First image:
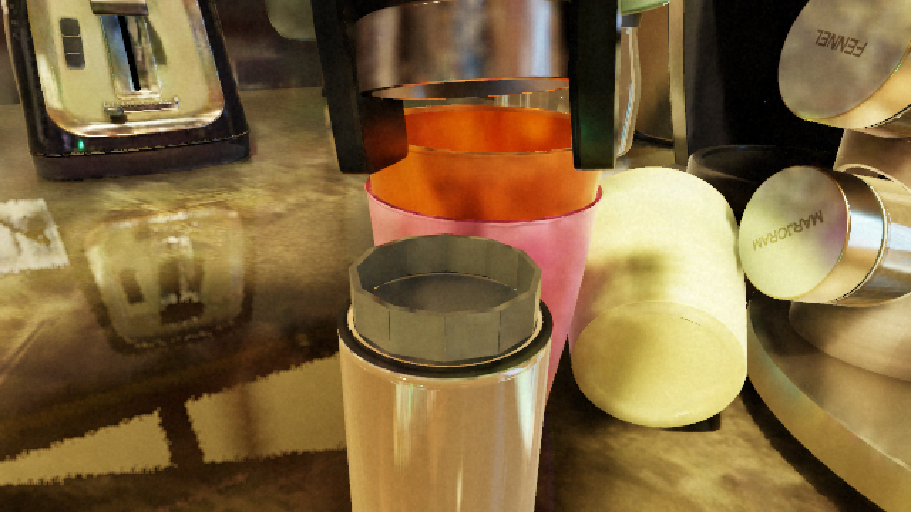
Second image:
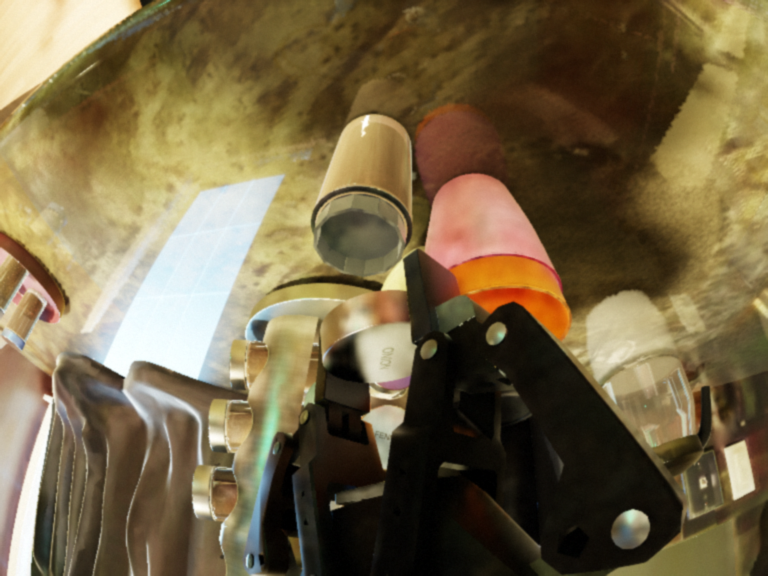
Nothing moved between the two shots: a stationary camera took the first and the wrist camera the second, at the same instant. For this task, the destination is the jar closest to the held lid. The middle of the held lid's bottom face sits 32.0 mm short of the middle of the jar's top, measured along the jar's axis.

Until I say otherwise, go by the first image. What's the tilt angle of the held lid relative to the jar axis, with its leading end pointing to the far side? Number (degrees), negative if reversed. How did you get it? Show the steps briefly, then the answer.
If it were straight, the held lid would be seen about 83° from end-on
It's seen about 94° from end-on
Its back end leans 94 - 83 = 11° to the far side, so its leading end points to the near side
=> -11
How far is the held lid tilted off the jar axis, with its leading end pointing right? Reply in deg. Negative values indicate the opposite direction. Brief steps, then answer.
Leading end at [471, 90]
10 mm back along its center line: [469, 36]
If it were straight, that would be at [472, 35]
The difference has a component of 3.6 px left
At about 5.27 px/mm, that's 3.6 / 5.27 = 0.7 mm
Its back end leans asin(0.7 / 10) = 4° that way, so its leading end points right
=> 4
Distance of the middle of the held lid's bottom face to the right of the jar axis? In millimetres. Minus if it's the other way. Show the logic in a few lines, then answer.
Leading end at [471, 90], jar at [445, 268]
Gap along the axis ≈ 32.0 mm
Pushed straight on, it lands at [467, 241]
Its miss has a component of 20.6 px right
Scale that way ≈ 4.84 px/mm
Offset = 20.6 / 4.84 = 4.3 mm
=> 4.3
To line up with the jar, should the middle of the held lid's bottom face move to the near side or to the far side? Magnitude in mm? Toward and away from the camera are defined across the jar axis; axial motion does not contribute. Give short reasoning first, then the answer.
The first image: leading end at [471, 90], jar at [445, 268]
The second image: leading end at [380, 327], jar at [358, 245]
Let g be the gap along the axis, d the offset away from the first image's camera, and s the offset to the right in the first image
s ≈ 4.3 mm
In the first image it looks 34.9 mm out along the axis: 0.9 g + 0.43 d - 0.01 s = 34.9
In the second image it looks 12.3 mm across the axis (right is positive): 0.96 d - 0.28 s = 12.3
Solving: g = 32.1 mm, d = 14.1 mm
=> Near side, 14.1 mm
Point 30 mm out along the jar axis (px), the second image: [349, 304]
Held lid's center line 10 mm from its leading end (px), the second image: [384, 351]
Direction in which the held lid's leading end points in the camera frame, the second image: [-0.16, -0.77, 0.62]
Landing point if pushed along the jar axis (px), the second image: [385, 263]
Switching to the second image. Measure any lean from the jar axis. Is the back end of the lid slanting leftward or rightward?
It slants rightward.
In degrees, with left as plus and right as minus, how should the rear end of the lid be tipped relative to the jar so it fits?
+12°
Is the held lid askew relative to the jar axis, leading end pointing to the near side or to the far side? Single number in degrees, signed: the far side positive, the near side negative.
0
